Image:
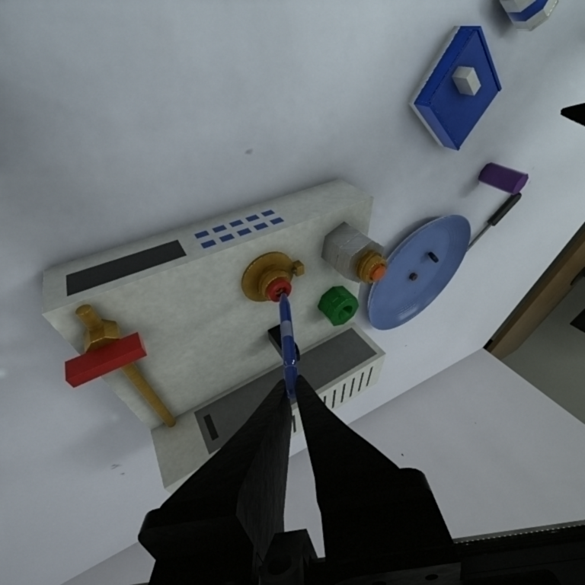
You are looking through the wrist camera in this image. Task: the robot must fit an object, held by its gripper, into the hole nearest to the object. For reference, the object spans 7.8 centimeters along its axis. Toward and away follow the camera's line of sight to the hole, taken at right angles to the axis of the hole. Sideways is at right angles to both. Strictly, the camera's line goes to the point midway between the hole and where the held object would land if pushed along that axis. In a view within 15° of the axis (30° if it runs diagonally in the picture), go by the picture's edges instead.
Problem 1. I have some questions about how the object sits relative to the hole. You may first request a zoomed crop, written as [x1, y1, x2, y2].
[250, 240, 350, 340]
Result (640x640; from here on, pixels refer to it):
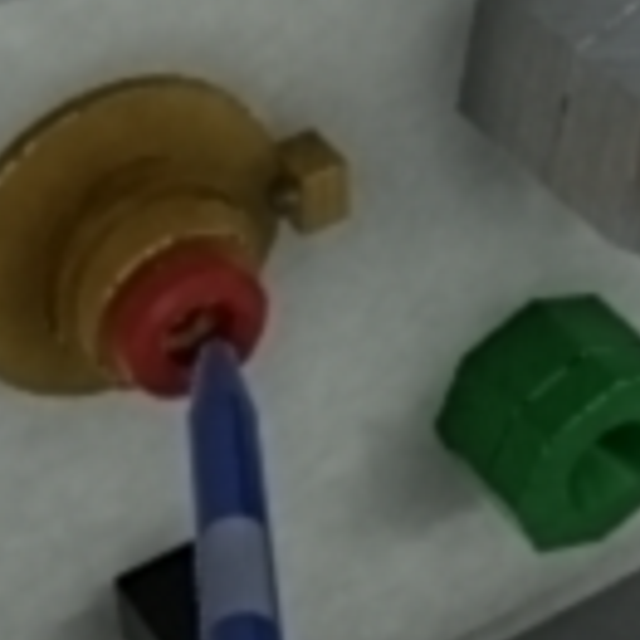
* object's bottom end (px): [216, 349]
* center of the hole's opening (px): [205, 341]
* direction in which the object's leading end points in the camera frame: [-0.09, -0.67, 0.73]
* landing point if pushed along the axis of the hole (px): [207, 338]
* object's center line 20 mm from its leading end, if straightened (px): [311, 460]
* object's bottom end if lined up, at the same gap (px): [213, 352]
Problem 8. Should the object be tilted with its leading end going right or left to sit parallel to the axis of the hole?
left
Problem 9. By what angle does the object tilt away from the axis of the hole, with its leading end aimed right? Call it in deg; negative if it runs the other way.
23
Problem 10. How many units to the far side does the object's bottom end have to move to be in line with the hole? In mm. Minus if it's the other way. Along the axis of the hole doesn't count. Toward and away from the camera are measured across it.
0
